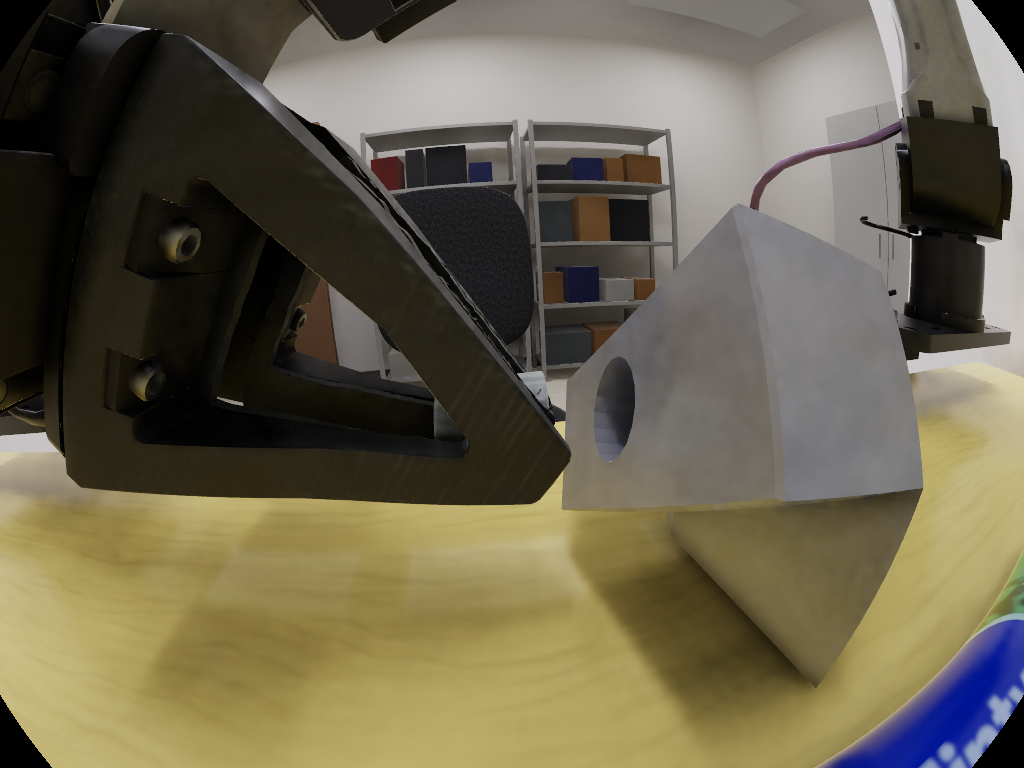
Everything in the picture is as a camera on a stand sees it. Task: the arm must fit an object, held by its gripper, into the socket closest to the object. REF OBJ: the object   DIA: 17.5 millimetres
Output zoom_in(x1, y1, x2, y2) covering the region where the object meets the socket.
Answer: zoom_in(380, 280, 680, 580)
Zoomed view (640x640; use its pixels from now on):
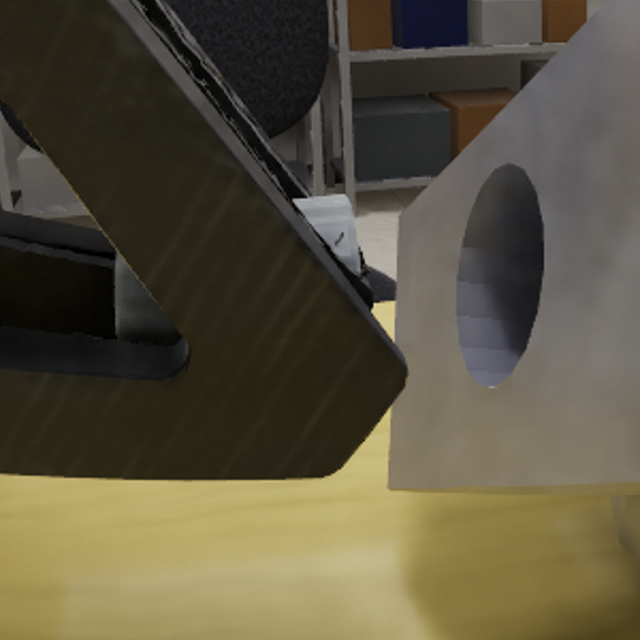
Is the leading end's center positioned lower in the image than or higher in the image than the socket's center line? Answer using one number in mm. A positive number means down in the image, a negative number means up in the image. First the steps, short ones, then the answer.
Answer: Leading end at (352, 296), socket at (495, 275)
Gap along the axis ≈ 13.8 mm
Pushed straight in, it lands at (501, 310)
Its miss has a component of 35.0 px down in the image
Scale that way ≈ 11.05 px/mm
Offset = 35.0 / 11.05 = 3.2 mm
Final answer: 3.2
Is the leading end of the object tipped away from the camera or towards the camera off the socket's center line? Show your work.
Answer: If it were straight, the object would be seen about 77° from end-on
It's seen about 84° from end-on
Its back end leans 84 - 77 = 7° away from the camera, so its leading end points towards the camera
Final answer: towards
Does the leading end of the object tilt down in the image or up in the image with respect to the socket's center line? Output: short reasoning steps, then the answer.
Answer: Leading end at (352, 296)
10 mm back along its center line: (235, 301)
If it were straight, that would be at (236, 284)
The difference has a component of 17.0 px down in the image
At about 11.86 px/mm, that's 17.0 / 11.86 = 1.4 mm
Its back end leans asin(1.4 / 10) = 8° that way, so its leading end points up in the image
Final answer: up
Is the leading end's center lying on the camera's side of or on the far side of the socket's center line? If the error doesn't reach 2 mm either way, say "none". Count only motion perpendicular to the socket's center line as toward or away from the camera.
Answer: camera's side
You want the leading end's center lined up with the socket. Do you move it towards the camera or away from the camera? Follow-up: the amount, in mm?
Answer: away, 2.4 mm
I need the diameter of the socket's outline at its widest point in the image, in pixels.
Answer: 224 px
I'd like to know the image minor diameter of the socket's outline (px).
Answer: 85 px
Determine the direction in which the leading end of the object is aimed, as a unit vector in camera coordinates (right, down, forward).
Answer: [1.00, -0.04, 0.03]
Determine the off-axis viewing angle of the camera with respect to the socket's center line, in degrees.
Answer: 68°
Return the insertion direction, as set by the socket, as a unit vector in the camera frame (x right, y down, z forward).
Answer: [0.98, 0.11, 0.14]
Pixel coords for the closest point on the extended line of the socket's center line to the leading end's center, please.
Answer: (350, 259)
